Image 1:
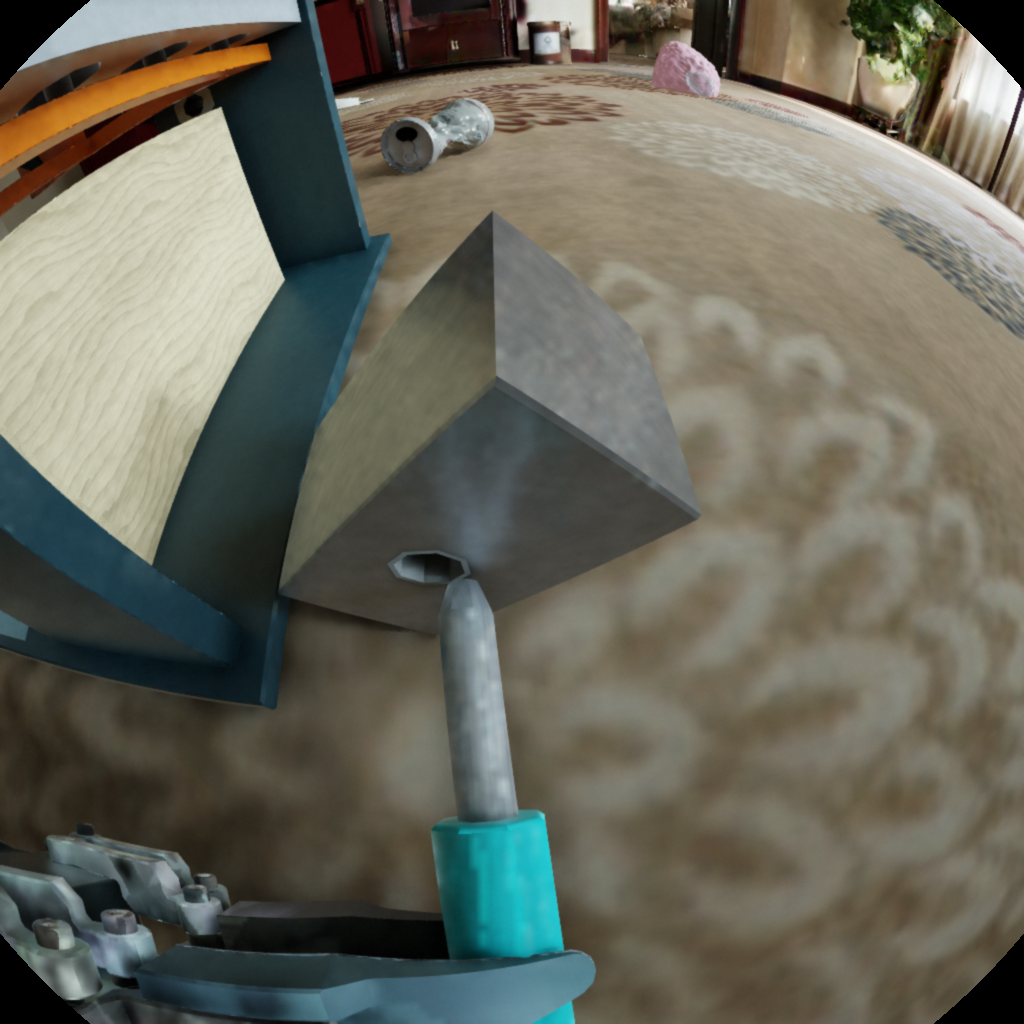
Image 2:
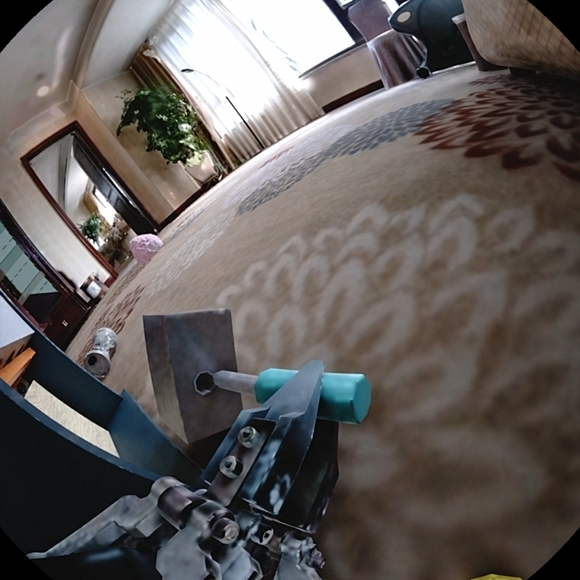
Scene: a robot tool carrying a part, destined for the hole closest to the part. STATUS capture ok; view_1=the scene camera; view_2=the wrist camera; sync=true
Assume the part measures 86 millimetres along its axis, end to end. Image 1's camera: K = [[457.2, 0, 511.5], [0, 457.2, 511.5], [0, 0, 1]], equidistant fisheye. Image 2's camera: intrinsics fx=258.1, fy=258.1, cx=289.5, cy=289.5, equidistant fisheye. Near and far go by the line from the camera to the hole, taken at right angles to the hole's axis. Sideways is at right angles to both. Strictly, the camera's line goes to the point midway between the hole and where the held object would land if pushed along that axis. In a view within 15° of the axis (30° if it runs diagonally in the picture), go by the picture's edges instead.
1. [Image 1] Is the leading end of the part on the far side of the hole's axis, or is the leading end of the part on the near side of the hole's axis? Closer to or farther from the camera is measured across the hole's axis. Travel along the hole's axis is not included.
Far side

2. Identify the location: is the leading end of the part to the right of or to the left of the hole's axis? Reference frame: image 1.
Right

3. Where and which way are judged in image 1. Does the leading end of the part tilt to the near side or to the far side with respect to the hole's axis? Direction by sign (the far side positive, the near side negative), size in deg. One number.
-1

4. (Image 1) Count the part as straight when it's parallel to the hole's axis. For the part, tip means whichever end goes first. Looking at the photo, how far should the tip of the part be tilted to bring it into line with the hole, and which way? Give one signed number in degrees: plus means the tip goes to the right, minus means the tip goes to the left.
5°

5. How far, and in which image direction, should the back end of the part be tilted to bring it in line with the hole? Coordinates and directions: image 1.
5° to the left
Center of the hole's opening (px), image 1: (429, 569)
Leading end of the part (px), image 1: (463, 583)
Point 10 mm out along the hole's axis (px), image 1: (427, 623)
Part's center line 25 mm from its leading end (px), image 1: (477, 726)
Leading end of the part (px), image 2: (215, 377)
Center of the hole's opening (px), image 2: (205, 382)
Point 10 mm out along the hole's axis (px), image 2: (214, 386)
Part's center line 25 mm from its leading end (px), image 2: (244, 383)
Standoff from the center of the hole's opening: 1.8 mm
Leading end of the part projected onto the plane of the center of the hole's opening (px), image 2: (213, 377)
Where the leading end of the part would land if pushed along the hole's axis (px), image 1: (463, 574)
